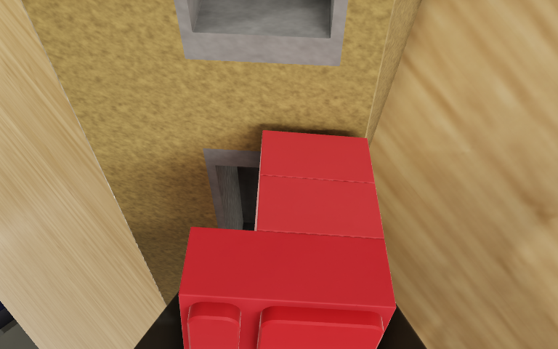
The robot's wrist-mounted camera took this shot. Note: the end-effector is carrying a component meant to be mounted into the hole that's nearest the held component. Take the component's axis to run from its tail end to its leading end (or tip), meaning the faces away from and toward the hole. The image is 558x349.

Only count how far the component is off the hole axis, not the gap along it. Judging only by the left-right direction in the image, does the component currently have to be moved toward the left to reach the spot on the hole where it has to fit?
Yes
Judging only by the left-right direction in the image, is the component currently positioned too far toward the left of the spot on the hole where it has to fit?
No
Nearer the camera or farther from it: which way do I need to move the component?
Farther from it.
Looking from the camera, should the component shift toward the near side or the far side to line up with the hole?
Far side
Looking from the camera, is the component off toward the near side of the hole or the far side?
Near side
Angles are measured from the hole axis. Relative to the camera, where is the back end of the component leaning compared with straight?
Toward the camera
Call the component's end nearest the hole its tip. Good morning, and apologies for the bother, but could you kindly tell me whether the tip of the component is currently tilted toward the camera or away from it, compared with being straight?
Away
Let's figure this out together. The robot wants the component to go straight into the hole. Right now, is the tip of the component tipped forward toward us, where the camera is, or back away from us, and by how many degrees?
Back away from us, 9.0 degrees.
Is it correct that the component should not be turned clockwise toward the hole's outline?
Yes
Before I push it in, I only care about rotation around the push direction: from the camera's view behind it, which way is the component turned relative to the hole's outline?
Clockwise
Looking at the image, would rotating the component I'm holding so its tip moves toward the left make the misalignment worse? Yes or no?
Yes
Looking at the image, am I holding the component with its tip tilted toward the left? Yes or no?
Yes
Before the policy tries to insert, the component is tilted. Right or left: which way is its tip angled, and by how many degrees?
Left, 2.8 degrees
